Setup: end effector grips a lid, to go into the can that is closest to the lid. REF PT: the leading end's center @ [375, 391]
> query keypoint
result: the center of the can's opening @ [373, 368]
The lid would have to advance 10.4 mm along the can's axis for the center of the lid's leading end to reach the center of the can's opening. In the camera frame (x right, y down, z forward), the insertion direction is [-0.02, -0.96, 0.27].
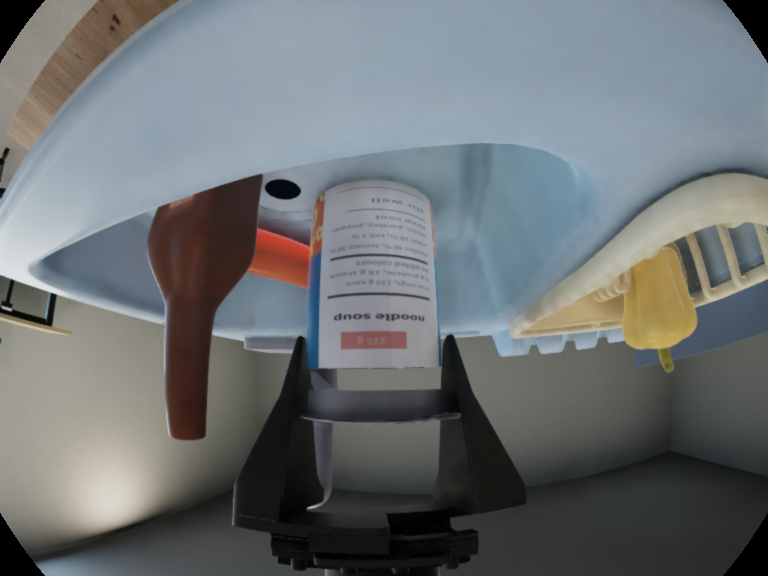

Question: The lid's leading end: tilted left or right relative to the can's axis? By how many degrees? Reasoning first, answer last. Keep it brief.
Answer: Leading end at [375, 391]
10 mm back along its center line: [376, 413]
If it were straight, that would be at [376, 413]
The difference has a component of 0.1 px left
At about 2.28 px/mm, that's 0.1 / 2.28 = 0.0 mm
Its rear end leans asin(0.0 / 10) = 0° that way
Answer: 0°
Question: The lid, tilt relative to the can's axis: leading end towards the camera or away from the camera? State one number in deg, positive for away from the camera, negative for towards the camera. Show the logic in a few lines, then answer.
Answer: If it were straight, the lid would be seen about 94° from end-on
It's seen about 89° from end-on
Its rear end leans 94 - 89 = 5° towards the camera, so its leading end points away from the camera
Answer: 5
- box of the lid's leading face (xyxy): [308, 388, 442, 392]
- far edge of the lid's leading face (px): [375, 392]
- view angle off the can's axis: 90°
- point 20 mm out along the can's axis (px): [374, 411]
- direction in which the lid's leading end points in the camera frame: [-0.02, -0.94, 0.35]
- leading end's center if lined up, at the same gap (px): [374, 390]
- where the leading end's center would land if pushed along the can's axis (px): [375, 368]
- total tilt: 5°
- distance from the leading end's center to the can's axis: 5.1 mm
